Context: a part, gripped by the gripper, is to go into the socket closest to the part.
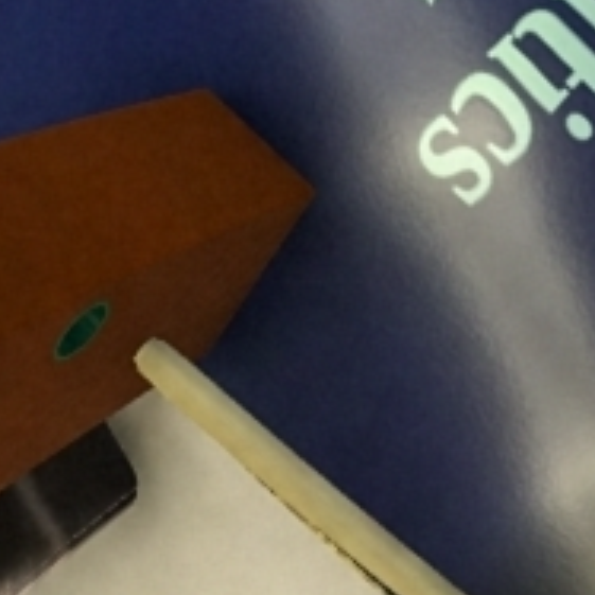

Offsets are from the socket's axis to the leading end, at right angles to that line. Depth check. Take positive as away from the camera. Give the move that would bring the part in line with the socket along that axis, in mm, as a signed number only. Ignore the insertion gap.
-2.4
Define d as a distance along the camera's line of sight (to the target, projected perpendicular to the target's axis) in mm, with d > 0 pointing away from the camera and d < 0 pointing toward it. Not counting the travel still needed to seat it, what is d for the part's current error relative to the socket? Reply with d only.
2.4
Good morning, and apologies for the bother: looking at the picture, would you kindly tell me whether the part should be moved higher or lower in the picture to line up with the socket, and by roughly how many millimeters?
Lower, by 3.5 mm
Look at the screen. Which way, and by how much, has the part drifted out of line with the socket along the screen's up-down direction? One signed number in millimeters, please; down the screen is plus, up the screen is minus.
-3.5 mm
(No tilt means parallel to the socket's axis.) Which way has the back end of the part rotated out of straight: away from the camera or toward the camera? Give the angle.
Away from the camera, 3.3°
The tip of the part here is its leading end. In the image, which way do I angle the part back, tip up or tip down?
Tip up
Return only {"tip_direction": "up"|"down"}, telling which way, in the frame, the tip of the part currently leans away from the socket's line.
{"tip_direction": "down"}
